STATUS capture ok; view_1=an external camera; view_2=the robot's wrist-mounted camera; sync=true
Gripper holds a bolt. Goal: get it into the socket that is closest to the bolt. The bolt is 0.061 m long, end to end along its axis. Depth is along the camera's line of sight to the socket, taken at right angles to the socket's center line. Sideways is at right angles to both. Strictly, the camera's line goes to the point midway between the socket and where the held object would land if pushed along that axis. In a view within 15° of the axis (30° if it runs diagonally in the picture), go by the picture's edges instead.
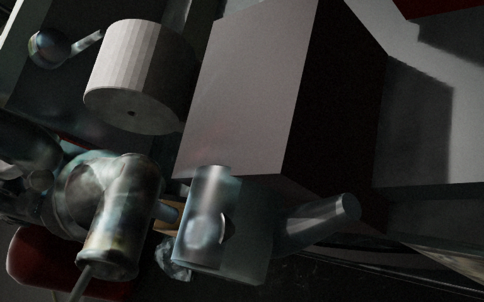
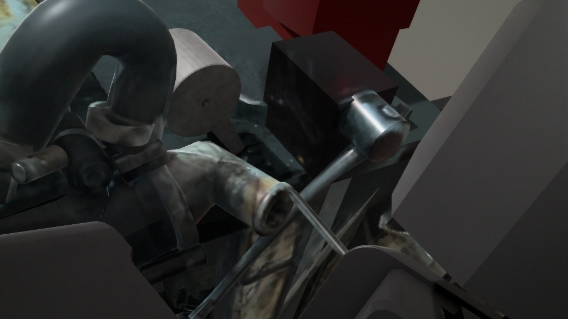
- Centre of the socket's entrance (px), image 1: (132, 113)
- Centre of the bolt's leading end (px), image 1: (91, 266)
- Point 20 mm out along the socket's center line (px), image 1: (121, 151)
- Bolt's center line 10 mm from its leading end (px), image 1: (78, 289)
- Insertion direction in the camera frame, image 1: [0.16, -0.91, 0.39]
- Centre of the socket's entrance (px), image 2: (205, 102)
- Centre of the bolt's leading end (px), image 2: (291, 193)
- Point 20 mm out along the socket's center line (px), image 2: (226, 124)
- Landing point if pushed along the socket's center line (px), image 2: (207, 104)
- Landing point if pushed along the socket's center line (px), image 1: (136, 114)
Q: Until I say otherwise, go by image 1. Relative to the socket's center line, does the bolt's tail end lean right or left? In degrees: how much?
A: 14° left
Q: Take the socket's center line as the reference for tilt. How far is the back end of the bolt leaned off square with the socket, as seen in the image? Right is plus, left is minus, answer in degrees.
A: -14°
